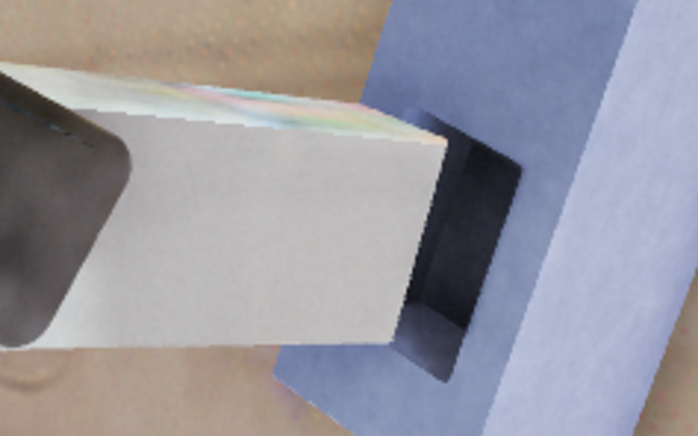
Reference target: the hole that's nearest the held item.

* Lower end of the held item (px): [377, 222]
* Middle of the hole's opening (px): [427, 242]
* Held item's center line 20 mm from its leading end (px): [253, 214]
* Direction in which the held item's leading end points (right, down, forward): [0.66, 0.07, 0.75]
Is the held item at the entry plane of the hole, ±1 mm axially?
No
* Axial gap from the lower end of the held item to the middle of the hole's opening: 7 mm
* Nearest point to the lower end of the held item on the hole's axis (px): [391, 246]
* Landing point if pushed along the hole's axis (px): [413, 218]
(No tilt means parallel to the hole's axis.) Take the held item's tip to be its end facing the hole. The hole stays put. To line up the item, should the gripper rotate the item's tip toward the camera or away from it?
Rotate the tip 2° away from the camera.
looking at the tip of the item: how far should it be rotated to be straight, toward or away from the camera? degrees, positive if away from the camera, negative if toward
+2°
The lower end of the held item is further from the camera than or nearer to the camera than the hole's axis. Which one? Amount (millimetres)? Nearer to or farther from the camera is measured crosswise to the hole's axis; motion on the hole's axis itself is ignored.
2 mm further
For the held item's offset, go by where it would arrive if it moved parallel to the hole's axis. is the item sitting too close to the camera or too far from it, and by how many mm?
too far from the camera, 2 mm
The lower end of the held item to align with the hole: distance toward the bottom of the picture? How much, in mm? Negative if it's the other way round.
3
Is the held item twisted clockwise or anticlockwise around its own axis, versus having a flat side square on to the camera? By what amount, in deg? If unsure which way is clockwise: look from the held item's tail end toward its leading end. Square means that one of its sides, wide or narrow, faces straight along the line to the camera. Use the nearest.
16° clockwise
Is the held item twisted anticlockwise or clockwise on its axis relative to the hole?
Anticlockwise
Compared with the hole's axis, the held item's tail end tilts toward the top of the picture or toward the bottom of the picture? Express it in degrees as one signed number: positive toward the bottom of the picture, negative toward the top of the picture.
-6
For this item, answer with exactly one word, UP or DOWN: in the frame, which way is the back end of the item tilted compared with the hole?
UP
